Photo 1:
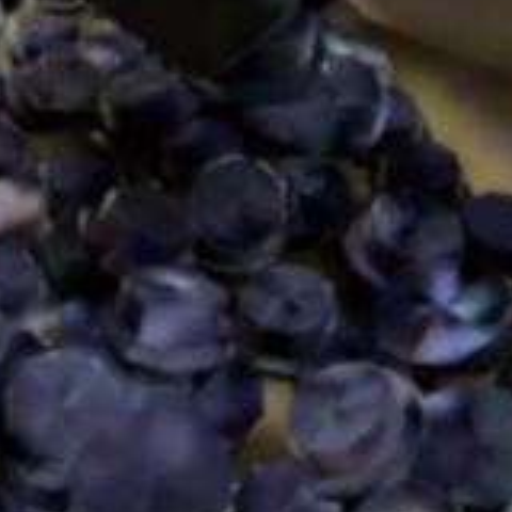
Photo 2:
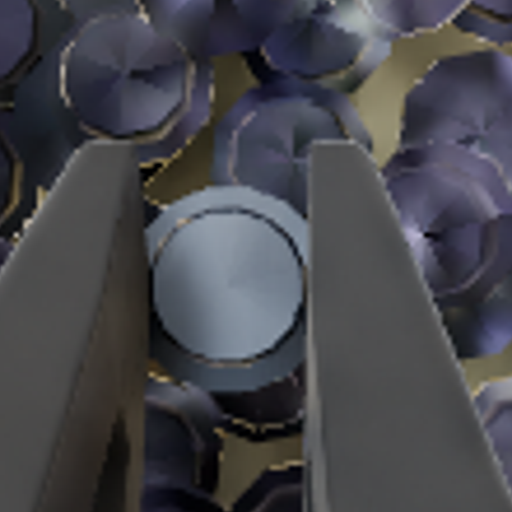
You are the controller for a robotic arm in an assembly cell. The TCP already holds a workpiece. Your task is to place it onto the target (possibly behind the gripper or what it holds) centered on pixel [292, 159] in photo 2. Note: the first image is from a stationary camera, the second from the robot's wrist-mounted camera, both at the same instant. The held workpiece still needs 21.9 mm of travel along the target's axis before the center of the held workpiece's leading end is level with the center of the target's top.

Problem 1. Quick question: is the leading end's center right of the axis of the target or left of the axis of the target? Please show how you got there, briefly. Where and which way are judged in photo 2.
Leading end at (229, 290), target at (292, 159)
Gap along the axis ≈ 21.9 mm
Pushed straight on, it lands at (239, 269)
Its miss has a component of 52.1 px left
Scale that way ≈ 13.04 px/mm
Offset = 52.1 / 13.04 = 4.0 mm
=> left

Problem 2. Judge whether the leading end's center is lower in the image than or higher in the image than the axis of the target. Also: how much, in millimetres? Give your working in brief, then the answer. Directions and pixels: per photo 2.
Leading end at (229, 290), target at (292, 159)
Gap along the axis ≈ 21.9 mm
Pushed straight on, it lands at (239, 269)
Its miss has a component of 110.5 px down in the image
Scale that way ≈ 13.05 px/mm
Offset = 110.5 / 13.05 = 8.5 mm
=> 8.5 mm lower

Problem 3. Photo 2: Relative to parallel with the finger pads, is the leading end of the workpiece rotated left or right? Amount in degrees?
1° left

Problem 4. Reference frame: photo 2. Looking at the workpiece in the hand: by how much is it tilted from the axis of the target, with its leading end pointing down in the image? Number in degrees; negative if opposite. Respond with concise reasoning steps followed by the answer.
Leading end at (229, 290)
10 mm back along its center line: (224, 280)
If it were straight, that would be at (223, 303)
The difference has a component of 22.1 px up in the image
At about 17.13 px/mm, that's 22.1 / 17.13 = 1.3 mm
Its back end leans asin(1.3 / 10) = 7° that way, so its leading end points down in the image
=> 7

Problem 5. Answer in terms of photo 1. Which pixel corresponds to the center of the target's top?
(286, 296)

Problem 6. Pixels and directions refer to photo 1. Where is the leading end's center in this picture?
(253, 58)

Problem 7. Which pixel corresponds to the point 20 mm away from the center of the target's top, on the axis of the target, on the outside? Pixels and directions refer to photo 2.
(292, 158)

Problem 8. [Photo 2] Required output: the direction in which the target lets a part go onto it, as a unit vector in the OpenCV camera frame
[0.10, -0.06, 0.99]

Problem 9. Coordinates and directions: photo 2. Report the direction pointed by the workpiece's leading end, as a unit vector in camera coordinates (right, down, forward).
[0.10, 0.07, 0.99]

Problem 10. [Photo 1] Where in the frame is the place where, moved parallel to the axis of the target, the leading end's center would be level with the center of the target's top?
(251, 234)
